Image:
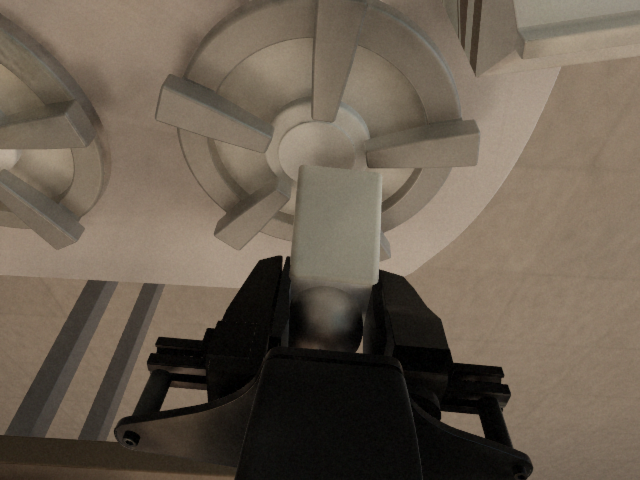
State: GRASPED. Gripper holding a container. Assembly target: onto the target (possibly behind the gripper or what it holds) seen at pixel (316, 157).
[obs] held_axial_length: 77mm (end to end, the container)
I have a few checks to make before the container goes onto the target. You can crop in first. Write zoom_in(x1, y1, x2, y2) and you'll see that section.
zoom_in(110, 50, 430, 370)
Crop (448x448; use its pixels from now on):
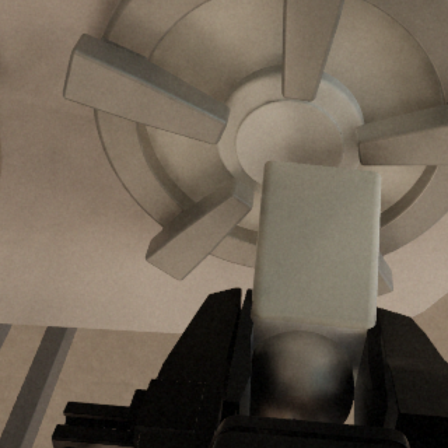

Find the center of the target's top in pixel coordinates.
[289, 149]

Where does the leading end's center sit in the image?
[316, 209]

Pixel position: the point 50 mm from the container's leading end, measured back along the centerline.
[308, 338]

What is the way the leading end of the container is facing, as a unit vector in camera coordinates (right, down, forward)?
[0.07, -0.72, 0.69]

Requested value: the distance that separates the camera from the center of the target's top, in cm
20.0 cm

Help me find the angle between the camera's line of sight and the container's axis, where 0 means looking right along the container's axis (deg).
40.8°

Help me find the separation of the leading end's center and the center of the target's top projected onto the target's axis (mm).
21 mm

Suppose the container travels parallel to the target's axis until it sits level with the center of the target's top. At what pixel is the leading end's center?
[318, 169]

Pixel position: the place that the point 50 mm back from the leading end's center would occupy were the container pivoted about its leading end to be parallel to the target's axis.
[312, 337]

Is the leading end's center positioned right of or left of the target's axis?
right

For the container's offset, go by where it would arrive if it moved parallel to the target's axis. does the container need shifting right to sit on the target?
no

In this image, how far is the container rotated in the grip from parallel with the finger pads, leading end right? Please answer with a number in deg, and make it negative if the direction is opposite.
+0.1

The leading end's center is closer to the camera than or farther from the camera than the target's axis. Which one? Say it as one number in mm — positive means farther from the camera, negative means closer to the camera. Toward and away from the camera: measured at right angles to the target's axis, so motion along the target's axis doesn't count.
+7

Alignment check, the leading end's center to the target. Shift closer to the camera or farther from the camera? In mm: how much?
closer, 7 mm

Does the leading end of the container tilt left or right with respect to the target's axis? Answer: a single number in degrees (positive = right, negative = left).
+1.2

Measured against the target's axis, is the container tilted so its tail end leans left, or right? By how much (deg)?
left, 1.2°

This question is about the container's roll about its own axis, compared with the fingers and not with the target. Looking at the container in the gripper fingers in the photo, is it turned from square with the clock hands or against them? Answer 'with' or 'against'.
with

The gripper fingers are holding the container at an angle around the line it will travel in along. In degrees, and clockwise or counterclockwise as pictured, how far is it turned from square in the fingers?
1.7 degrees, clockwise

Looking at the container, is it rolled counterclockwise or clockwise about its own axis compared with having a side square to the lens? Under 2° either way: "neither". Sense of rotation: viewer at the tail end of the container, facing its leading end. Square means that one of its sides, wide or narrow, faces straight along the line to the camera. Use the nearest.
clockwise

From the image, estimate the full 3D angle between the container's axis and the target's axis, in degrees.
1.2°
